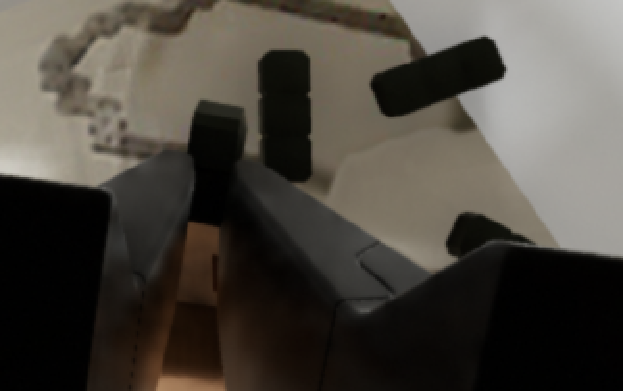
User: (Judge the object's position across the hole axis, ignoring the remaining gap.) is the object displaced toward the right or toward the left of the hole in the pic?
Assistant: toward the left
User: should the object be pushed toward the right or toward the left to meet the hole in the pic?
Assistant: toward the right
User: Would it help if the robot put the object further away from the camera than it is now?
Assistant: No
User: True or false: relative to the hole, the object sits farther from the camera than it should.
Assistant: True
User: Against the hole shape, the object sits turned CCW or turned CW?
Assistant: CW
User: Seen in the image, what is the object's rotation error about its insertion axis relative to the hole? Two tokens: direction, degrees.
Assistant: clockwise 8.2
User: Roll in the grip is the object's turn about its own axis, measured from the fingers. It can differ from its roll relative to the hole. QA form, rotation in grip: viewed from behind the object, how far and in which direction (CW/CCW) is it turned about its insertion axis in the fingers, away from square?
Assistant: 8.3° CW
